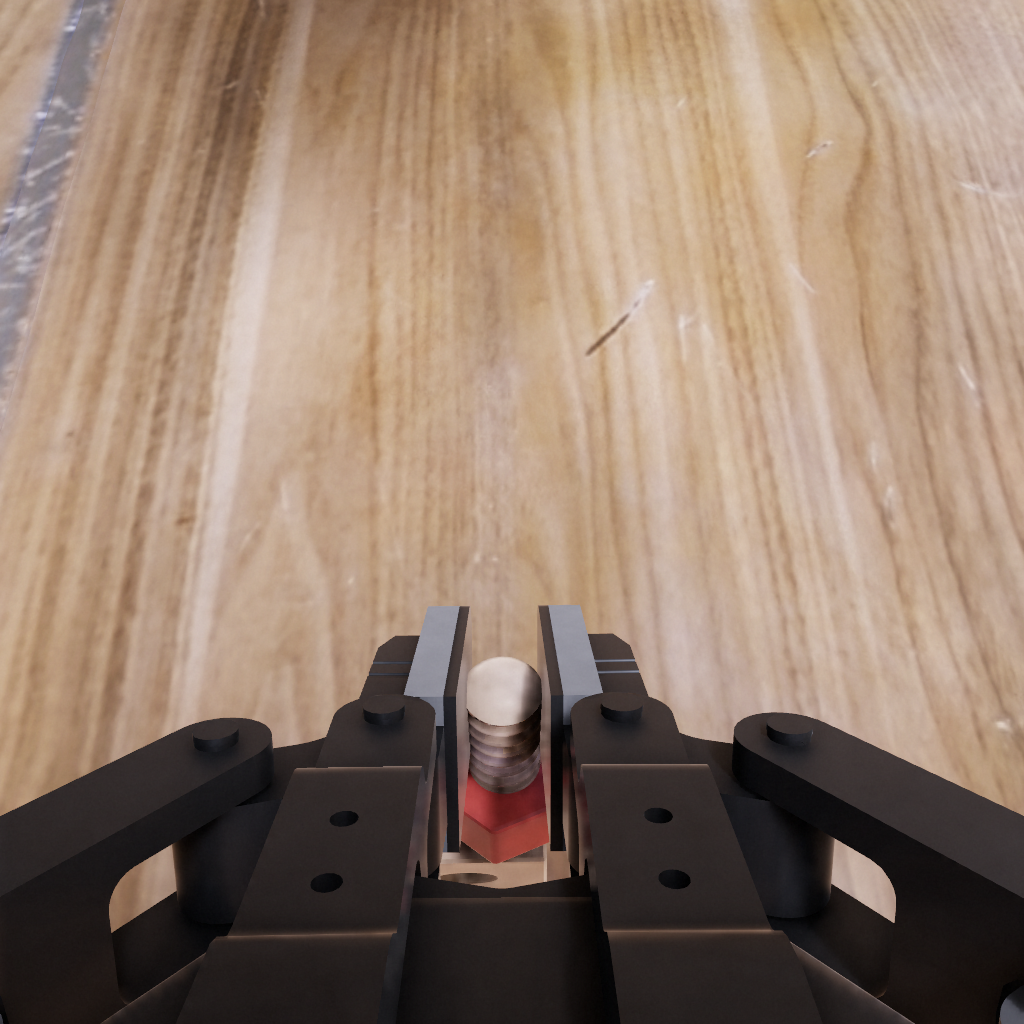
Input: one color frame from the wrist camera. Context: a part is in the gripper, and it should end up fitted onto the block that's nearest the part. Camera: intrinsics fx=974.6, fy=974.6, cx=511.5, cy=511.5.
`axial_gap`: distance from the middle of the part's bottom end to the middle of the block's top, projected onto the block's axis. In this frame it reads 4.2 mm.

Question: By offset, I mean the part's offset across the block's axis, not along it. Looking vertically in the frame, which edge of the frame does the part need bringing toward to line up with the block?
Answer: The top edge
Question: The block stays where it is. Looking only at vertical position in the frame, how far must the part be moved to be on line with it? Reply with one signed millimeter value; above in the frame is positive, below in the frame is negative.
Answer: +5 mm
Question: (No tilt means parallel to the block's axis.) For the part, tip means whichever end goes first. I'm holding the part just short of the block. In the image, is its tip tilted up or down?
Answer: Down
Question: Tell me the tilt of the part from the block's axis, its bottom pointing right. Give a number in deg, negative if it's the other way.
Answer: -1.2
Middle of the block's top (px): [461, 776]
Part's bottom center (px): [504, 795]
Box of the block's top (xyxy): [374, 694, 547, 865]
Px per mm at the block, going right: 5.5
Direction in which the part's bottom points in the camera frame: [0.00, 0.69, 0.72]
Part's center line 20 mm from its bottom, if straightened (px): [500, 764]
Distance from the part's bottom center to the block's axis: 9 mm
